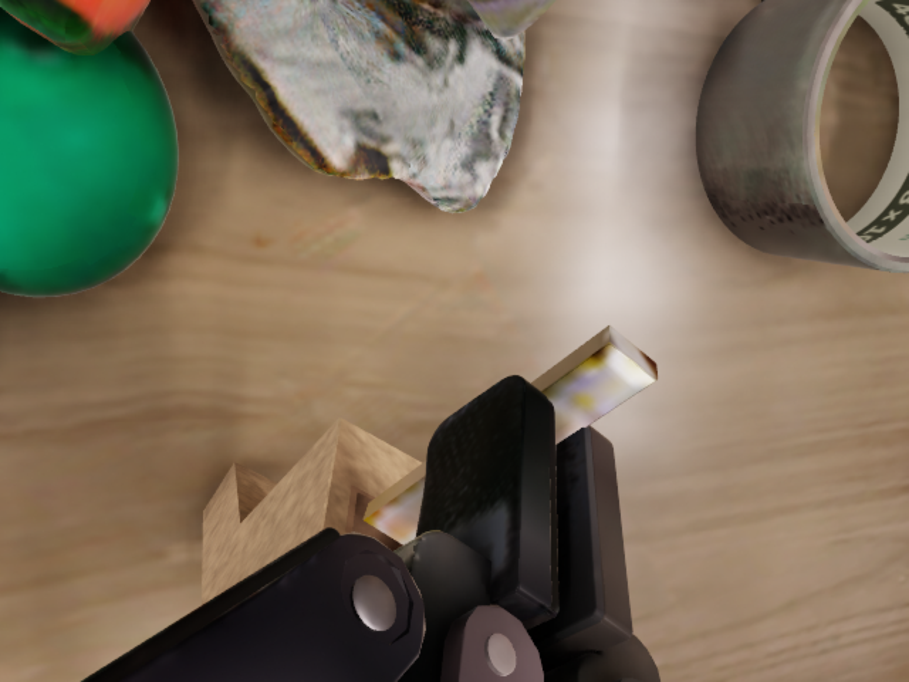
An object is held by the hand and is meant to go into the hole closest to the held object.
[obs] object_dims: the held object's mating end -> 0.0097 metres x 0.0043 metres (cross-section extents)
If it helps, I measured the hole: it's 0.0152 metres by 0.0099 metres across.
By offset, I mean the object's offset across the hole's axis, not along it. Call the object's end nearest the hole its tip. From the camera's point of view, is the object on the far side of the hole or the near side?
The near side

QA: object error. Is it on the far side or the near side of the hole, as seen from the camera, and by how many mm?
Near side, 4.6 mm

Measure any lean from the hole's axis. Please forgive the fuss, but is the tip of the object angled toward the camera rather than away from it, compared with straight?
No

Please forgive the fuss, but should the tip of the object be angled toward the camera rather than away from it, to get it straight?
Yes

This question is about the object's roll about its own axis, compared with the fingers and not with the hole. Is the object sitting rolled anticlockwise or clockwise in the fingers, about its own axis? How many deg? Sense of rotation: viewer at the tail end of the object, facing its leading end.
8° clockwise

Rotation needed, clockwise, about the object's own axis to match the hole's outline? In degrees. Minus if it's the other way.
-9

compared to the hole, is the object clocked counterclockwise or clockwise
clockwise
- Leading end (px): (385, 526)
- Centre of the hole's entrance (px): (388, 529)
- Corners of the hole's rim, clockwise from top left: (357, 491), (421, 525), (420, 566), (352, 533)
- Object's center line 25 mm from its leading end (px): (478, 459)
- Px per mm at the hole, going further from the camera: 3.5
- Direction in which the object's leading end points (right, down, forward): [-0.65, 0.56, 0.51]

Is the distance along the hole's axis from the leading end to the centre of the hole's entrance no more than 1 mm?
No
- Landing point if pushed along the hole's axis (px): (373, 536)
